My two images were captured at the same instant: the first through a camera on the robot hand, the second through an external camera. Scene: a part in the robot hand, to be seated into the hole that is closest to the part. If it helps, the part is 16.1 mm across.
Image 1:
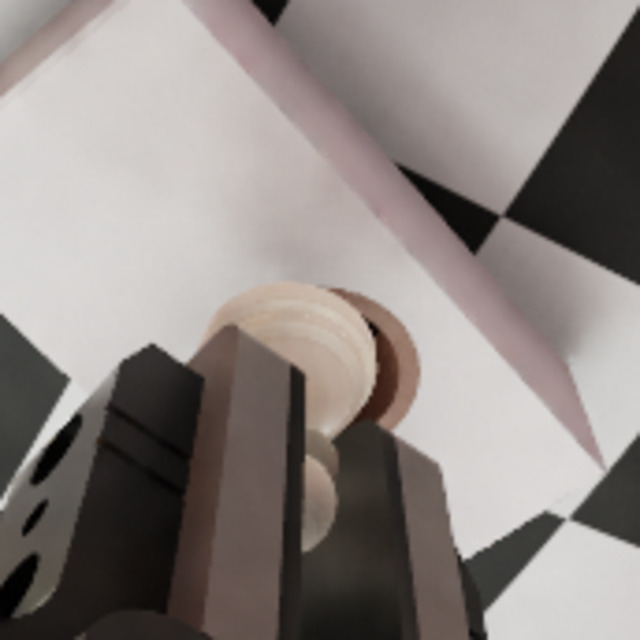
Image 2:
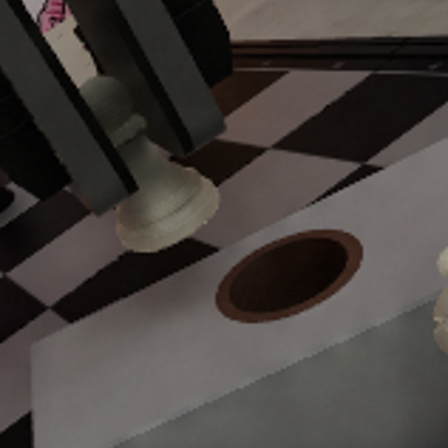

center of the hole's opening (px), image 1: [314, 378]
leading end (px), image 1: [286, 355]
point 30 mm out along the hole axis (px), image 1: [323, 569]
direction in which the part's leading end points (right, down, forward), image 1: [0.08, -0.35, 0.93]
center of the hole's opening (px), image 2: [286, 274]
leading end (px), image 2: [172, 222]
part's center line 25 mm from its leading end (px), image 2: [91, 85]
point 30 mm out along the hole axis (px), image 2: [197, 104]
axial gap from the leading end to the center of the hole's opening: 13.6 mm
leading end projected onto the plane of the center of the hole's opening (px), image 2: [211, 292]
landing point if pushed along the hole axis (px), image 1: [285, 282]
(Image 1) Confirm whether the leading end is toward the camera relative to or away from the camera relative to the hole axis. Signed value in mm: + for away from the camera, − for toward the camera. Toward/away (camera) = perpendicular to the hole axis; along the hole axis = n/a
-11.9
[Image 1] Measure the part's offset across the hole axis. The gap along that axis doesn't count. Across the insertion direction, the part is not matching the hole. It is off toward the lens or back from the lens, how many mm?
Toward the lens, 11.9 mm.
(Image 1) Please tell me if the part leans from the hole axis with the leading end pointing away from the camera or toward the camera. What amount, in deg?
0°
